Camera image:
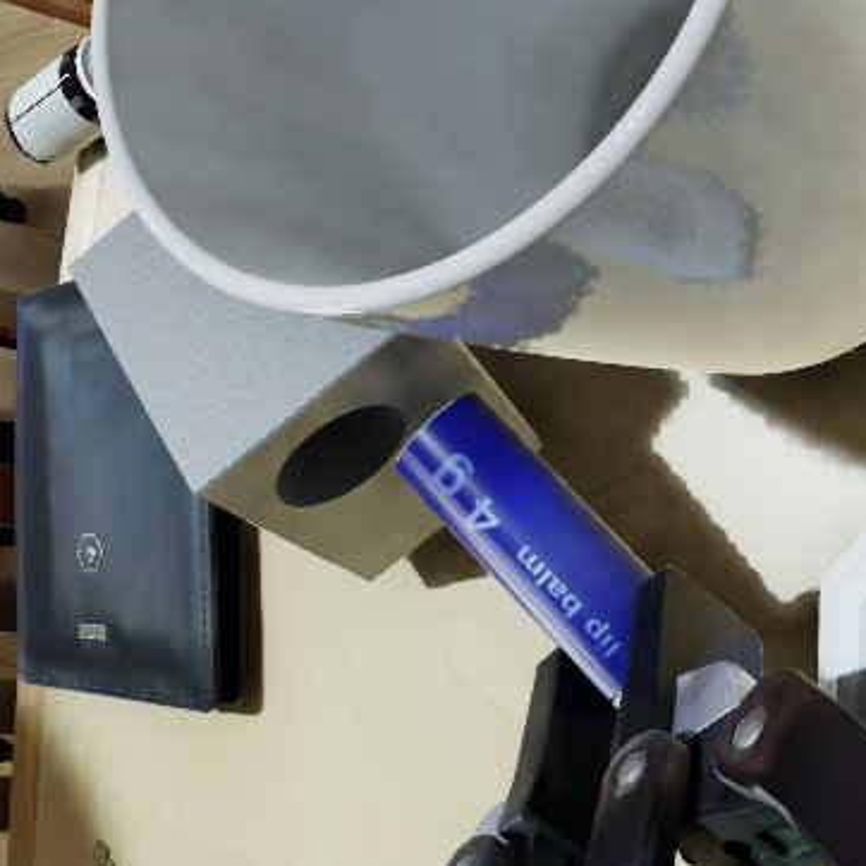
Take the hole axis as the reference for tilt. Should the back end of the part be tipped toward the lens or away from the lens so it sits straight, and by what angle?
Toward the lens, 12°
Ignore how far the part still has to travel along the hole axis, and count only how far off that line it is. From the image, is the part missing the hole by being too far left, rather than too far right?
No
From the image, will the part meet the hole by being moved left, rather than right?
Yes
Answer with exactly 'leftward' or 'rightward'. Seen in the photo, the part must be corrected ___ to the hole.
leftward
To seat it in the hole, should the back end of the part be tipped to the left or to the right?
left
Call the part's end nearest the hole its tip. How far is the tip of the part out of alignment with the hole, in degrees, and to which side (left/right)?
7 degrees, left
